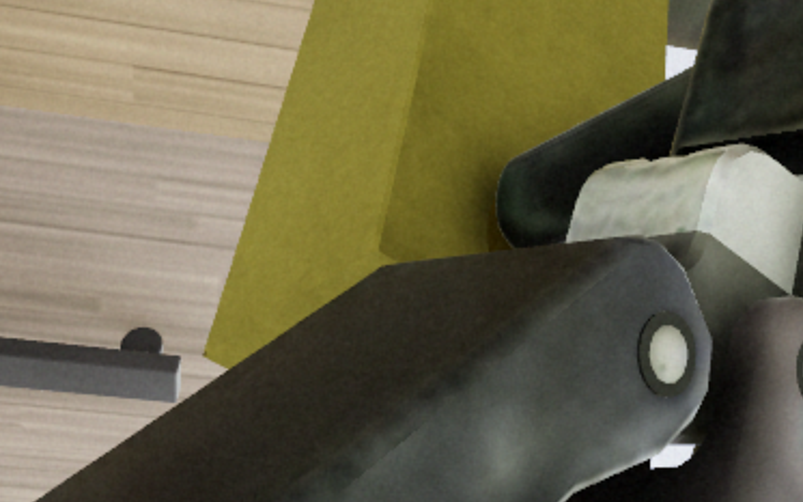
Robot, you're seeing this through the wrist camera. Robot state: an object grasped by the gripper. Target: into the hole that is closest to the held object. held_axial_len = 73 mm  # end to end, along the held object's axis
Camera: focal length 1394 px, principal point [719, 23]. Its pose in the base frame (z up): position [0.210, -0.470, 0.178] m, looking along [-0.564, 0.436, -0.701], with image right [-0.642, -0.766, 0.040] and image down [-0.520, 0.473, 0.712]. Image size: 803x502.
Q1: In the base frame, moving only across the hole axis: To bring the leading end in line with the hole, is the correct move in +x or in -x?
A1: -x

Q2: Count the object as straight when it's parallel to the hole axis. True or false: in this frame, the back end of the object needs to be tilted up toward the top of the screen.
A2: True

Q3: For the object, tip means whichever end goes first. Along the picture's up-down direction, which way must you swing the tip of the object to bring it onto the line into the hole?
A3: Downward

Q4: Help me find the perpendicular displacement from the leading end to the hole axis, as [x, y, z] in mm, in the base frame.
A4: [-3.0, 0.0, 2.7]

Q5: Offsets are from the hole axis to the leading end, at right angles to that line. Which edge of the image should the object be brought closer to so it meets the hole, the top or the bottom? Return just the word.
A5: bottom

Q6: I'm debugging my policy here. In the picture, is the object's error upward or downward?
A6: Upward

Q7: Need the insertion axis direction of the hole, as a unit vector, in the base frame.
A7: [0.00, 1.00, 0.00]

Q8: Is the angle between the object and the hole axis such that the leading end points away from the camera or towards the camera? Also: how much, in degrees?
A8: 0 deg

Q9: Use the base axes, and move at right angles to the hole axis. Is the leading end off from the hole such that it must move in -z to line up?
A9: no

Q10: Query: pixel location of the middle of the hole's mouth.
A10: [528, 245]

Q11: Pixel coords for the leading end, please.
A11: [517, 212]

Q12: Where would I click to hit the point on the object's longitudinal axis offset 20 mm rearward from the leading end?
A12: [648, 145]

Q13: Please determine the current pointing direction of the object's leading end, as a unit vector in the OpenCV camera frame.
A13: [-0.79, 0.43, 0.43]

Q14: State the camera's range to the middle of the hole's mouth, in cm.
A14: 16.8 cm

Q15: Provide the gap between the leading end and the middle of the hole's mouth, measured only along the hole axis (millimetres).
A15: 1.1 mm

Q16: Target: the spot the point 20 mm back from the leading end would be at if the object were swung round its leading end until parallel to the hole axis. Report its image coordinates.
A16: [644, 137]

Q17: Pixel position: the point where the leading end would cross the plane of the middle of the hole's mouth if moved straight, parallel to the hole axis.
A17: [511, 215]

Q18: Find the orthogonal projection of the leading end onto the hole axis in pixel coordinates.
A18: [534, 242]

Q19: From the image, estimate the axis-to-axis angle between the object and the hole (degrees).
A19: 3 deg

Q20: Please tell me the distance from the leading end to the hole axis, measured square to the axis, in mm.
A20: 4.0 mm
